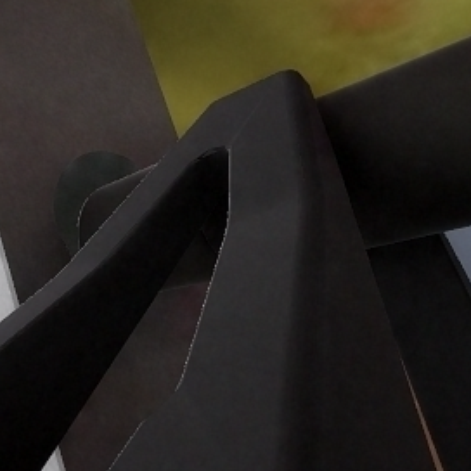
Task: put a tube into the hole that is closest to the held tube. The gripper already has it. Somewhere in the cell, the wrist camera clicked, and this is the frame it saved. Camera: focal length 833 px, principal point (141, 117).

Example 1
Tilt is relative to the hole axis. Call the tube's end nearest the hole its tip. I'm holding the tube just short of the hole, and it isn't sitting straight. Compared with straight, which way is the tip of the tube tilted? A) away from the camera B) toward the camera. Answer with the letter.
B
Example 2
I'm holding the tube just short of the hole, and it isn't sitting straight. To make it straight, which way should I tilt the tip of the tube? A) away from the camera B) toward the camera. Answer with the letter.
A
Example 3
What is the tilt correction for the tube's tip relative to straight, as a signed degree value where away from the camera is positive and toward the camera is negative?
+5°
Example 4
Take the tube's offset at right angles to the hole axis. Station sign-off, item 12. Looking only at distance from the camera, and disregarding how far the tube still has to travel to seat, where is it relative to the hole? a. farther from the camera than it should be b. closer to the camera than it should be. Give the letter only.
b
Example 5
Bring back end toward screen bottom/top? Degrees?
Toward screen top, 8°
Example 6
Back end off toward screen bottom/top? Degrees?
Toward screen bottom, 8°
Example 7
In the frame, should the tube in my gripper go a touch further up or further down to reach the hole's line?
up
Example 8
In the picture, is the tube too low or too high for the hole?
It's too low in the picture.
